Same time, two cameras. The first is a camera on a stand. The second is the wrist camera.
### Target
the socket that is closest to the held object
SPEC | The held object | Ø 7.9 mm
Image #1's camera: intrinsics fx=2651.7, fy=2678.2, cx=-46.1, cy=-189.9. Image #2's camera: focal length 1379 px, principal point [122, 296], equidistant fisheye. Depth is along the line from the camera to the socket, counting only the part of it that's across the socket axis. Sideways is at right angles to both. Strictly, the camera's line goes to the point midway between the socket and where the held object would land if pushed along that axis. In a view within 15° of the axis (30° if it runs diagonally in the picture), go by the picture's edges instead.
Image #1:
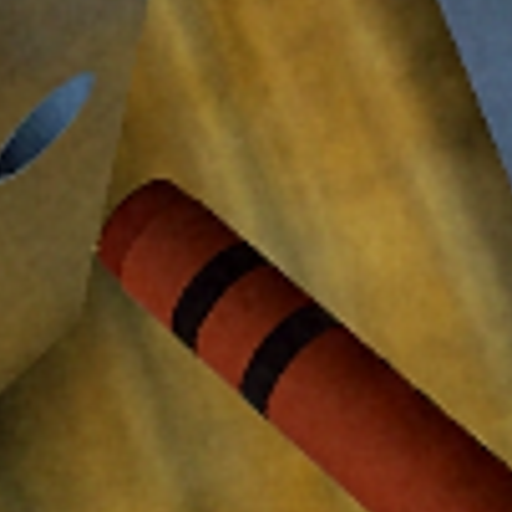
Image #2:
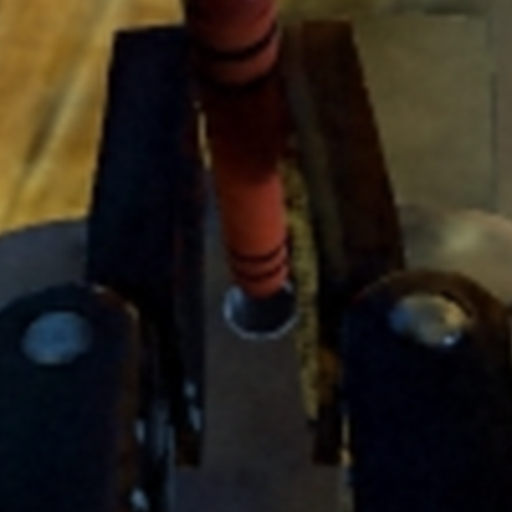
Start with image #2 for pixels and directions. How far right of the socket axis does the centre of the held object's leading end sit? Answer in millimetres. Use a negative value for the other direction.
0

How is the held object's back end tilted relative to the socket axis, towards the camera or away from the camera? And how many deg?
Towards, 15°

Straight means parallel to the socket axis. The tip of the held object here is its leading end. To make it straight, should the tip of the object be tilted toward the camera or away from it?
The tip should be tilted 15° toward the camera.

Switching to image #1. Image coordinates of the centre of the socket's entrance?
[41, 128]

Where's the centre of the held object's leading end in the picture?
[133, 219]

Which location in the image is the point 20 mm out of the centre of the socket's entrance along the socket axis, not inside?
[250, 331]

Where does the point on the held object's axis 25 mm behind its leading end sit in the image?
[403, 459]

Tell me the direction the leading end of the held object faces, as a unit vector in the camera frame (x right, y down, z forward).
[-0.64, -0.51, 0.57]

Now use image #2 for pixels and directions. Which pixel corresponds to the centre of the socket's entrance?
[261, 306]

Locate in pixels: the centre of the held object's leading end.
[258, 271]

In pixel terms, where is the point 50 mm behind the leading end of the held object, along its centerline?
[240, 106]

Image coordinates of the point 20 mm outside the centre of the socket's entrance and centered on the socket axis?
[251, 221]

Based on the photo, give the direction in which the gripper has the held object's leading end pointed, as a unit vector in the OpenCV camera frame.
[0.13, 0.30, 0.94]

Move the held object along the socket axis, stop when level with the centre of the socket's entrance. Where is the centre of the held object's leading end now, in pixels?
[262, 307]

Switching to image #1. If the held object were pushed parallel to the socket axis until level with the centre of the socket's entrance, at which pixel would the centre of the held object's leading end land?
[40, 128]
